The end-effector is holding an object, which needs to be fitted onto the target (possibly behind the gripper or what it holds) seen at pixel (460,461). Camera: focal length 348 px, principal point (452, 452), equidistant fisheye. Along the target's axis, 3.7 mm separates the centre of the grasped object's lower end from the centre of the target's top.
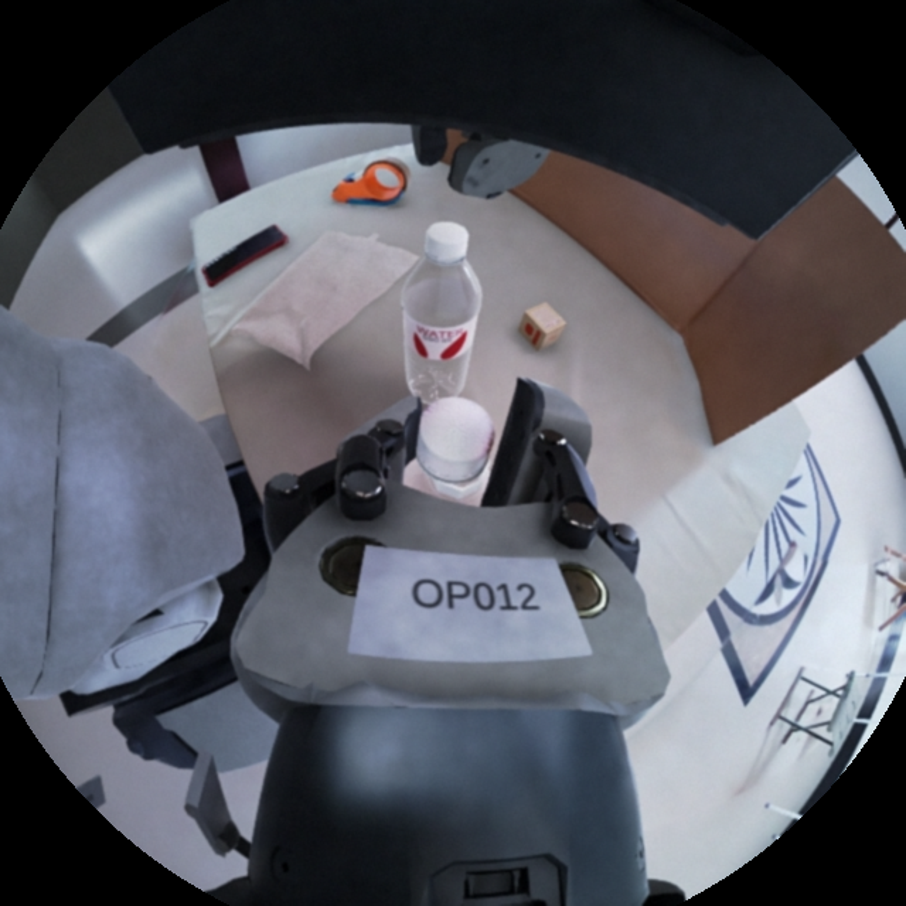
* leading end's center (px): (452, 450)
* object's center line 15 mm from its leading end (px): (457, 432)
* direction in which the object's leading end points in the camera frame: [-0.13, 0.46, 0.88]
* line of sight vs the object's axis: 29°
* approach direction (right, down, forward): [-0.10, 0.34, 0.94]
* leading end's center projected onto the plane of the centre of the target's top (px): (451, 452)
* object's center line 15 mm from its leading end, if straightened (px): (455, 437)

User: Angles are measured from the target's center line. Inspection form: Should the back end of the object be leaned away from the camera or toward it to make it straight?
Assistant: The back end should be leaned 8° toward the camera.

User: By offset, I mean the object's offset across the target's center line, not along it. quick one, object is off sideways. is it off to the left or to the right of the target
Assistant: to the left

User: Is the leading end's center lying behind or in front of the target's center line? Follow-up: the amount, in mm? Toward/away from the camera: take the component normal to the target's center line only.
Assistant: behind, 3 mm

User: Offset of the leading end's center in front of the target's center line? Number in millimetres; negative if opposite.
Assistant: -3
